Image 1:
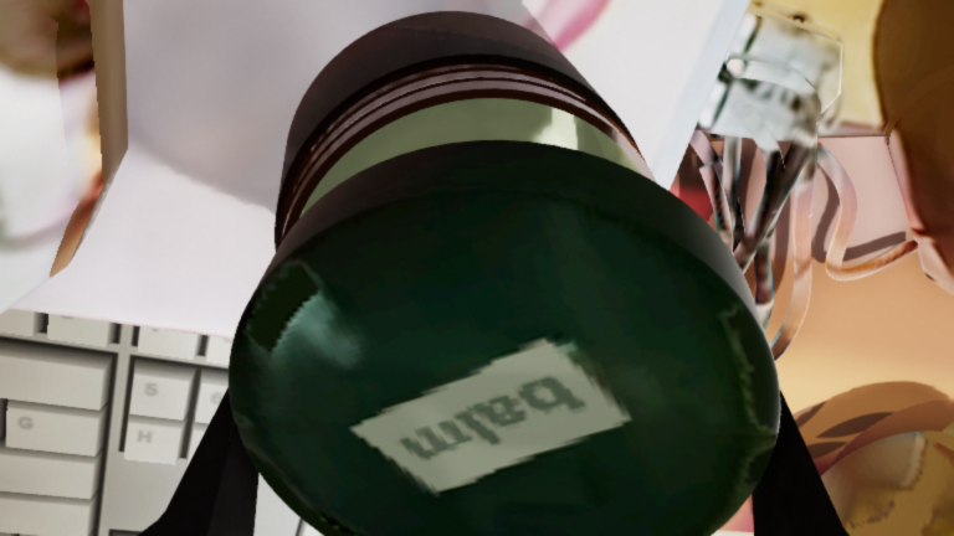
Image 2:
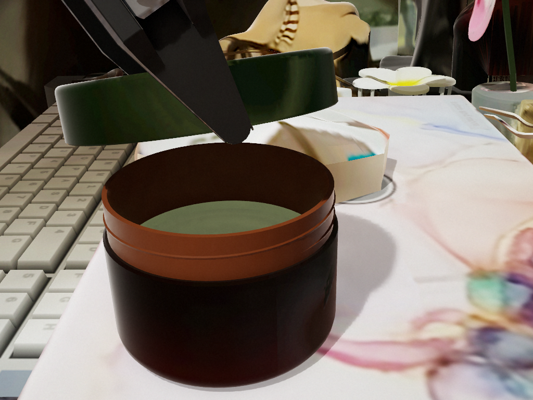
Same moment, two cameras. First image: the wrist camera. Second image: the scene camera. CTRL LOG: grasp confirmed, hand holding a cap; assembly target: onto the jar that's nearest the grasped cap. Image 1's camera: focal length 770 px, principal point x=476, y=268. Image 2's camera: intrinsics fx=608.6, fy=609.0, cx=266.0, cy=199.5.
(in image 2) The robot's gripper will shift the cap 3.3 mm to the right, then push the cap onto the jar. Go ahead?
No. Tilt the cap's tail end 5° to the right and 13° toward the viewer, pivoting on its leading end. Then make that move, and slide it straight on.
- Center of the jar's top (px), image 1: x=480, y=280
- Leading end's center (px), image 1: x=502, y=364
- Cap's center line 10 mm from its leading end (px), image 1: x=498, y=408
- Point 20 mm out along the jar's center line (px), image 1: x=499, y=345
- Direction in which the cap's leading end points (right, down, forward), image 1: [0.09, -0.56, 0.82]
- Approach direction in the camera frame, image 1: [-0.15, -0.51, 0.84]
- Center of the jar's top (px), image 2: x=219, y=181
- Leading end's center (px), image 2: x=204, y=120
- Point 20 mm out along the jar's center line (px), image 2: x=215, y=121
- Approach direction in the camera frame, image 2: [0.02, 0.90, 0.43]
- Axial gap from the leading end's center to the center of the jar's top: 20.9 mm
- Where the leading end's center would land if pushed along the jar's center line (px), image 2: x=208, y=183
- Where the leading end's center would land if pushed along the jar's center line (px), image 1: x=482, y=295
